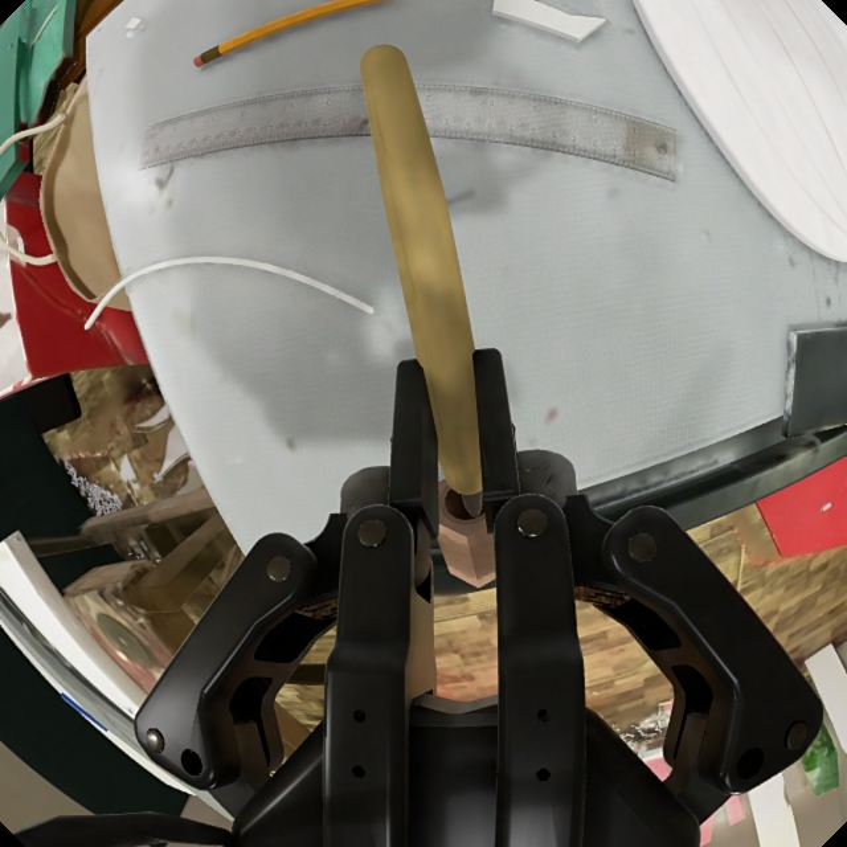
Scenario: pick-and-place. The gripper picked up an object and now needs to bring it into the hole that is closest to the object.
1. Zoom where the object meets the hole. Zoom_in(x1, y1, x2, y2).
zoom_in(380, 350, 630, 600)
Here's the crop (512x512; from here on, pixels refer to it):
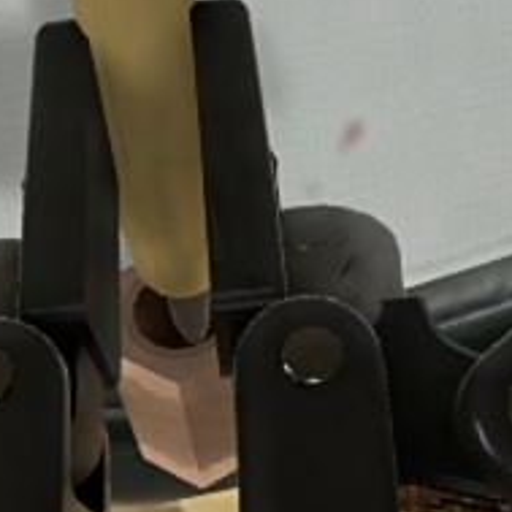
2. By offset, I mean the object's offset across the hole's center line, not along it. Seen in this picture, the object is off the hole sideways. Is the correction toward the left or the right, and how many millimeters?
Toward the left, 1.7 mm
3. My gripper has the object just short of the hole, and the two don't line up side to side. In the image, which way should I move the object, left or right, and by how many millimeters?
Left, 1.7 mm
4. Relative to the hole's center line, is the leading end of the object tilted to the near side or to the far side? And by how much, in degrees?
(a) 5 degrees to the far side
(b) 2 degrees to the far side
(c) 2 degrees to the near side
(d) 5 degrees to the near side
d
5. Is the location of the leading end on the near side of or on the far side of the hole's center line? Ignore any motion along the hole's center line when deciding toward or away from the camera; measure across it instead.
near side
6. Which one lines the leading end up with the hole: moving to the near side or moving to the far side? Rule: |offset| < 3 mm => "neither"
far side
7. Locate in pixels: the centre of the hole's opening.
(179, 308)
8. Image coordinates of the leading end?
(194, 335)
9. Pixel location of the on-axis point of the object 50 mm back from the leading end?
(153, 103)
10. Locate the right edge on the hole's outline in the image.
(226, 298)
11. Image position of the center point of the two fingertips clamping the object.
(150, 59)
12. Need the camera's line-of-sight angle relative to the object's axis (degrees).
35 degrees
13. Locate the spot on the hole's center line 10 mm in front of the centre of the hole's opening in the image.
(173, 276)
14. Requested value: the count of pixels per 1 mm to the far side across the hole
4.7
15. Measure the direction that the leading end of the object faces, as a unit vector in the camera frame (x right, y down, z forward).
[0.19, 0.73, 0.65]
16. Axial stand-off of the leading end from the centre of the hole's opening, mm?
3.6 mm
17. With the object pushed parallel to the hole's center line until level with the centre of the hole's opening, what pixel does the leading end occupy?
(196, 345)
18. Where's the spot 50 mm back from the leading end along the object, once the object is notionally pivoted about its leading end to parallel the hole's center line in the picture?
(154, 125)
